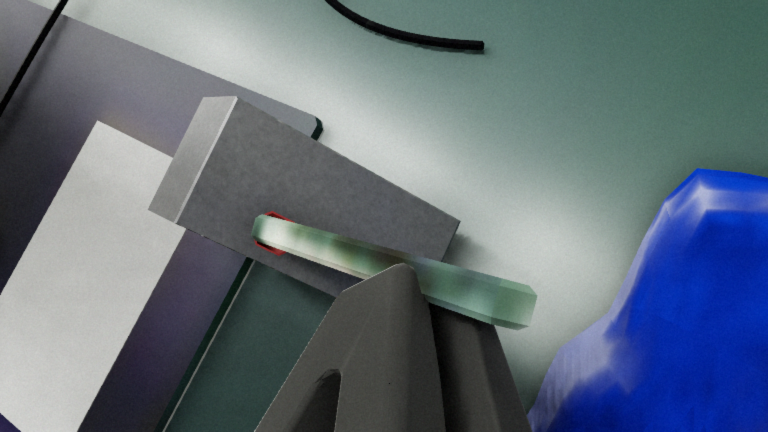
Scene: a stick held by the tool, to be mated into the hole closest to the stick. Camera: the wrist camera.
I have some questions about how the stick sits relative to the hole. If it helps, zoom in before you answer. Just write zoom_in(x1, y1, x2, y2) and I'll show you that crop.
zoom_in(180, 150, 330, 300)
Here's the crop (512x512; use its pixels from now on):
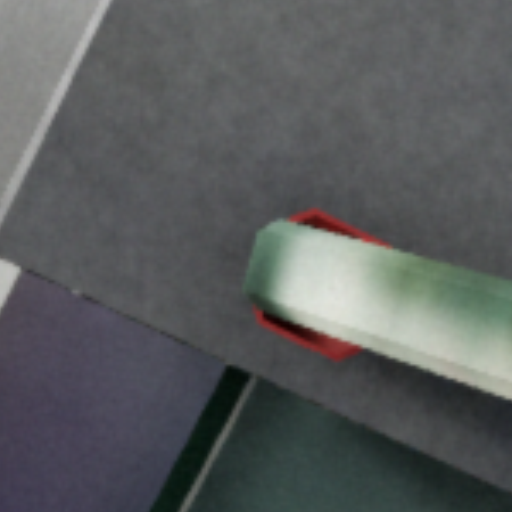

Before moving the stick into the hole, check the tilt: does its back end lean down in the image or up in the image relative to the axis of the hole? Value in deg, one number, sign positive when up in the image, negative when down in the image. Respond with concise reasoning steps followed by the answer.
Leading end at [294, 270]
20 mm back along its center line: [435, 314]
If it were straight, that would be at [431, 321]
The difference has a component of 8.7 px up in the image
At about 20.76 px/mm, that's 8.7 / 20.76 = 0.4 mm
Its back end leans asin(0.4 / 20) = 1° that way, so its leading end points down in the image
=> 1

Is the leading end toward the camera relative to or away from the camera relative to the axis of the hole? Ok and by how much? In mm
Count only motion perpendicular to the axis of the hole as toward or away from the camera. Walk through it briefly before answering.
Leading end at [294, 270], hole at [325, 285]
Gap along the axis ≈ 7.8 mm
Pushed straight in, it lands at [249, 253]
Its miss has a component of 82.8 px toward the camera
Scale that way ≈ 16.59 px/mm
Offset = 82.8 / 16.59 = 5.0 mm
=> toward, 5.0 mm

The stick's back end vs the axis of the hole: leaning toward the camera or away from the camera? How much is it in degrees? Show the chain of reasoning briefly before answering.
If it were straight, the stick would be seen about 20° from end-on
It's seen about 21° from end-on
Its back end leans 21 - 20 = 1° away from the camera, so its leading end points toward the camera
=> away, 1°

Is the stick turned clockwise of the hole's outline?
No.

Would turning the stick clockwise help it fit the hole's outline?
Yes.
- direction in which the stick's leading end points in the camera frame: [-0.46, -0.09, 0.88]
